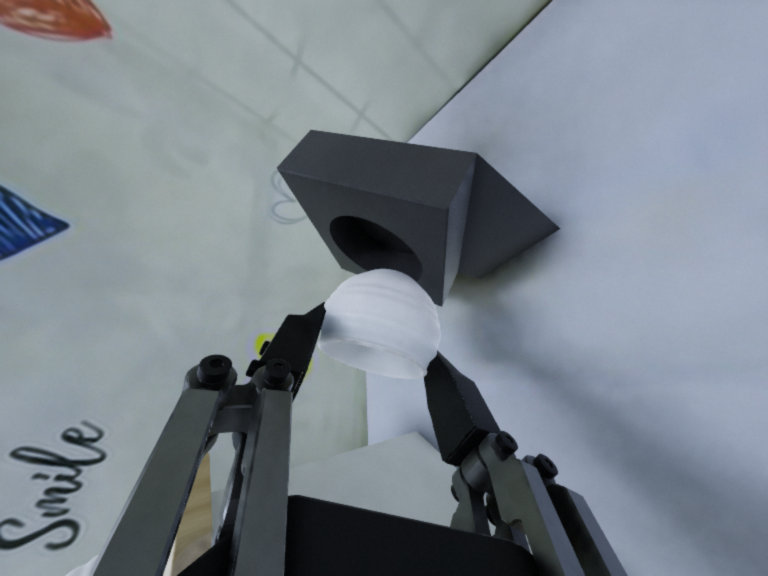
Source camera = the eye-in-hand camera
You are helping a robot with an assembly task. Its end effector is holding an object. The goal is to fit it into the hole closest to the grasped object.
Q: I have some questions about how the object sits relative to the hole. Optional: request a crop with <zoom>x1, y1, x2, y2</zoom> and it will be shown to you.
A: <zoom>250, 160, 530, 440</zoom>
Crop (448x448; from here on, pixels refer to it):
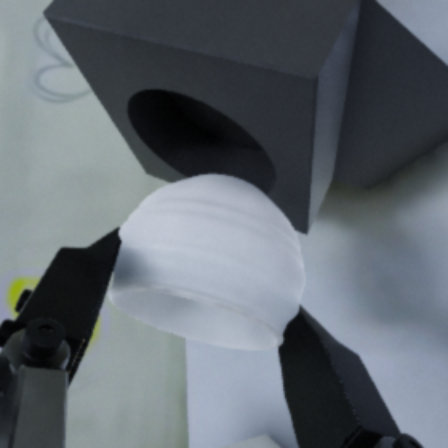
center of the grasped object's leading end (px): (227, 199)
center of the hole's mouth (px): (199, 150)
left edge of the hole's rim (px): (127, 109)
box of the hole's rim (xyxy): [127, 89, 276, 197]
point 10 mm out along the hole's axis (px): (188, 170)
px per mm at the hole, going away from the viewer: 1.1
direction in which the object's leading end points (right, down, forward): [0.24, -0.84, 0.49]
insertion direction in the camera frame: [0.45, -0.83, 0.33]
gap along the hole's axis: 18.3 mm
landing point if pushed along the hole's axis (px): (248, 158)
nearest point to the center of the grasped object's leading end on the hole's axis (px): (178, 187)
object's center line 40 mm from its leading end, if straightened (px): (172, 301)
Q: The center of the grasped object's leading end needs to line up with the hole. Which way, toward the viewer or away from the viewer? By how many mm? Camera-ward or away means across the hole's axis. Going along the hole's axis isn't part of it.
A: away, 15.1 mm
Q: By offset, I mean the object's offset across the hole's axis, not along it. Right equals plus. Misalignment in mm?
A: 18.1 mm
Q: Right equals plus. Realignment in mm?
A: -18.1 mm
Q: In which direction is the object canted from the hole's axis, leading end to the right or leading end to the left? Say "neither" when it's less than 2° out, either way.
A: left
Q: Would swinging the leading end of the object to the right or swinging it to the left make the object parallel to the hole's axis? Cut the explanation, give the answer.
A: right
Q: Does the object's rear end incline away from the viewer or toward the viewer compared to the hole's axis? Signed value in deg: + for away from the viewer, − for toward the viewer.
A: -11
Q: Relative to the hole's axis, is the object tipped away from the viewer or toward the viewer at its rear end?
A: toward
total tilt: 15°
